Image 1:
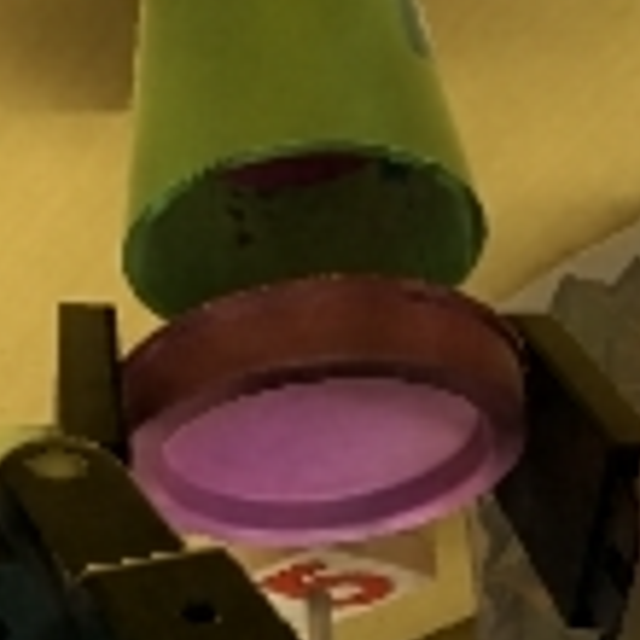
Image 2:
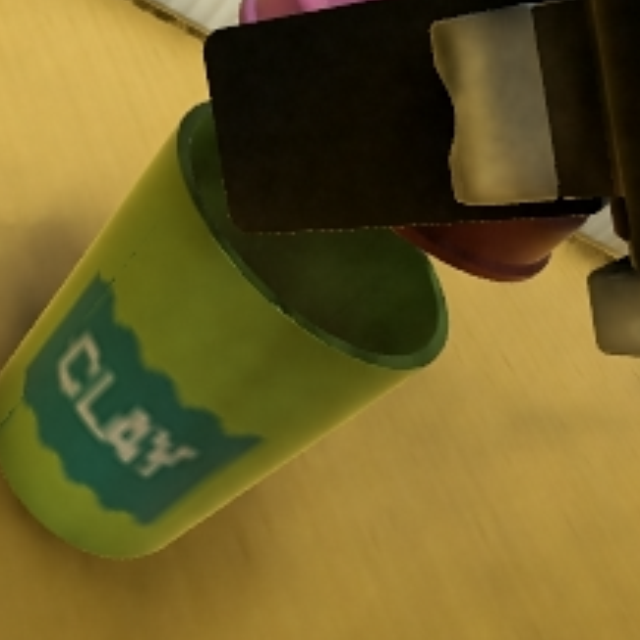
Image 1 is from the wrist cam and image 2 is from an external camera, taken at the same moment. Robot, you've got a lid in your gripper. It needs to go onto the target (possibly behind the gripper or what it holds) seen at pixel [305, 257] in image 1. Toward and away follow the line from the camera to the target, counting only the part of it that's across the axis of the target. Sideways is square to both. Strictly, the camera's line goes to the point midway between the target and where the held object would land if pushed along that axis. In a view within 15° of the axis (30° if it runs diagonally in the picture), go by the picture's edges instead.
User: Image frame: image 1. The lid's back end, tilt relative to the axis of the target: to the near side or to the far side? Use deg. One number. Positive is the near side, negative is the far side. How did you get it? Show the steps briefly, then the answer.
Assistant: If it were straight, the lid would be seen about 62° from end-on
It's seen about 61° from end-on
Its back end leans 62 - 61 = 1° to the near side, so its leading end points to the far side
Answer: 1
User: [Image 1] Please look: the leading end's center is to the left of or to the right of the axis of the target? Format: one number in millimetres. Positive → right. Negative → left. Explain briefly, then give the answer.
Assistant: Leading end at (317, 393), target at (305, 257)
Gap along the axis ≈ 17.5 mm
Pushed straight on, it lands at (304, 266)
Its miss has a component of 1.9 px left
Scale that way ≈ 8.17 px/mm
Offset = 1.9 / 8.17 = 0.2 mm
Answer: -0.2
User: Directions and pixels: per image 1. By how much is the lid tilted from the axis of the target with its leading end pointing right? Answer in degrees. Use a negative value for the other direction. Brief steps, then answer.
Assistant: Leading end at (317, 393)
10 mm back along its center line: (325, 470)
If it were straight, that would be at (324, 471)
The difference has a component of 1.2 px right
At about 8.88 px/mm, that's 1.2 / 8.88 = 0.1 mm
Its back end leans asin(0.1 / 10) = 1° that way, so its leading end points left
Answer: -1
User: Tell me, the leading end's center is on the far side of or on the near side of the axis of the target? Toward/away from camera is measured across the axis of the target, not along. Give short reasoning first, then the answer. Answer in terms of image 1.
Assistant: Image 1: leading end at (317, 393), target at (305, 257)
Image 2: leading end at (394, 121), target at (317, 222)
Let g be the gap along the axis, d the offset away from image 1's camera, and s the offset to the right in image 1
s ≈ -0.2 mm
In image 1 it looks 15.9 mm out along the axis: 0.84 g + 0.55 d = 15.9
In image 2 it looks -2.2 mm across the axis (down is positive): -1.0 d + 0.05 s = -2.2
Solving: g = 17.5 mm, d = 2.2 mm
Answer: far side
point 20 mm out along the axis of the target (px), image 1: (320, 403)
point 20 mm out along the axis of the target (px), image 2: (420, 120)
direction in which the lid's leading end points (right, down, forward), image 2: [-0.57, 0.67, 0.47]
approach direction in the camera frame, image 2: [-0.57, 0.68, 0.46]
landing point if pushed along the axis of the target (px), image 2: (306, 210)
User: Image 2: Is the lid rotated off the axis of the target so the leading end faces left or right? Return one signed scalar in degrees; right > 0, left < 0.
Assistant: -1
